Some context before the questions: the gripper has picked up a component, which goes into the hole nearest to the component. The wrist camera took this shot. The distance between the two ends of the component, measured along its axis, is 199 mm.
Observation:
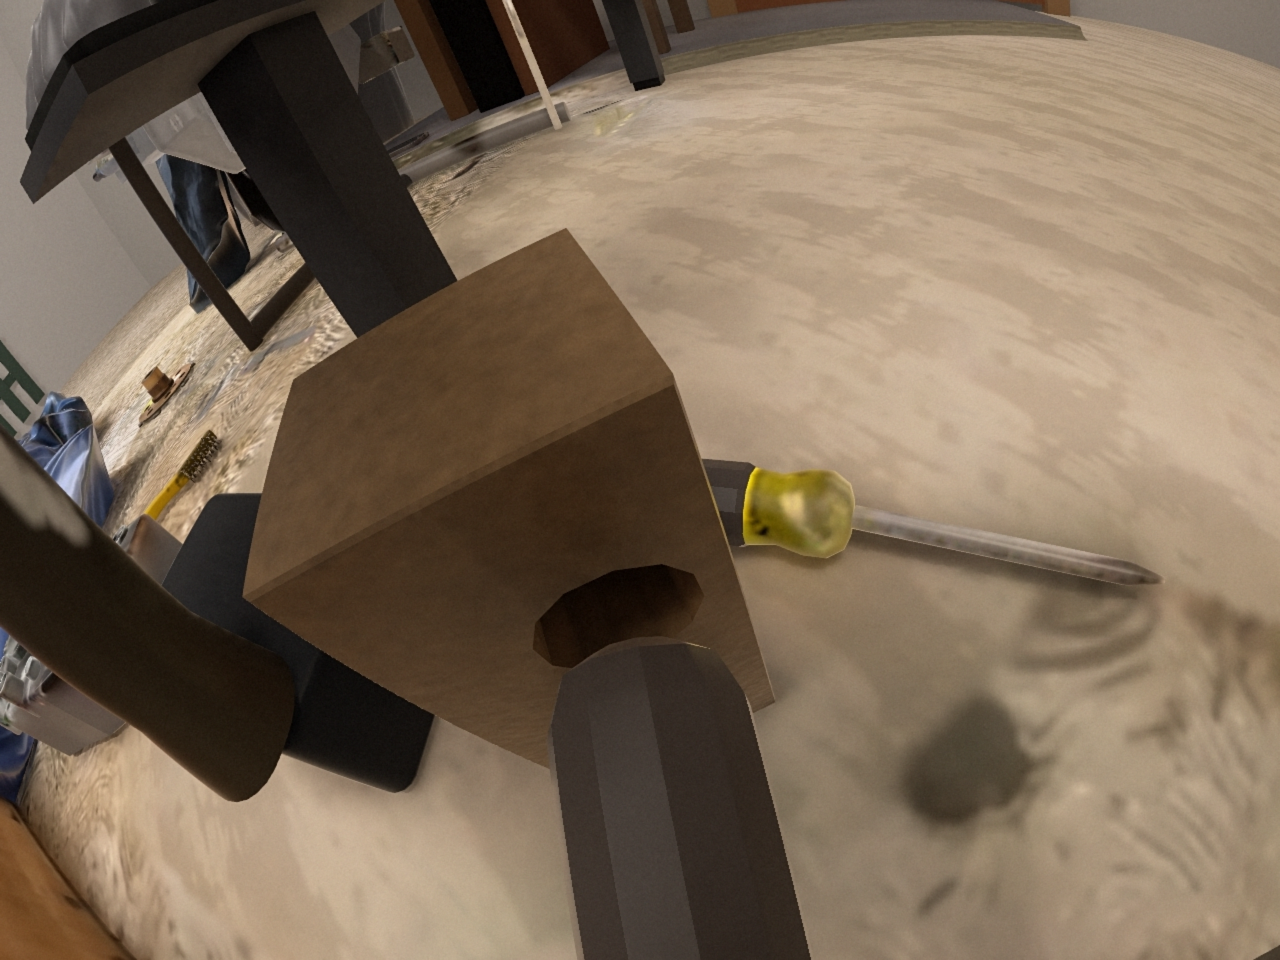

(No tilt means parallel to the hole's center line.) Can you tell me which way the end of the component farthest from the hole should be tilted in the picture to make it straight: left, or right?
Right

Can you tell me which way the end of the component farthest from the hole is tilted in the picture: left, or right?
Left

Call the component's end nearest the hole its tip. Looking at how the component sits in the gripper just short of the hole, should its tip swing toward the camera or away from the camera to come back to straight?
Its tip should swing 4° away from the camera.

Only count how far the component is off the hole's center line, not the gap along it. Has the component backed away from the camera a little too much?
No

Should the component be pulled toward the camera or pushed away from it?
pushed

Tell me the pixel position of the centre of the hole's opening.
[620, 623]

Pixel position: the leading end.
[635, 656]

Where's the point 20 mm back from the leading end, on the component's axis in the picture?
[668, 816]

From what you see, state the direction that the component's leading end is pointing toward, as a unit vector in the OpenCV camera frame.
[-0.18, -0.75, 0.64]

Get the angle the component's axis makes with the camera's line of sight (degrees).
68

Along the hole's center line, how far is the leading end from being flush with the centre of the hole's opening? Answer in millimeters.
9.0 mm

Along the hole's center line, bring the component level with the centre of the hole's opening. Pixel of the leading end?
[613, 598]

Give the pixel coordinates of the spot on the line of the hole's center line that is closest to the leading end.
[640, 677]

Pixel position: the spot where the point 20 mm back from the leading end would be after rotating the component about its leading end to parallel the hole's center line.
[695, 807]
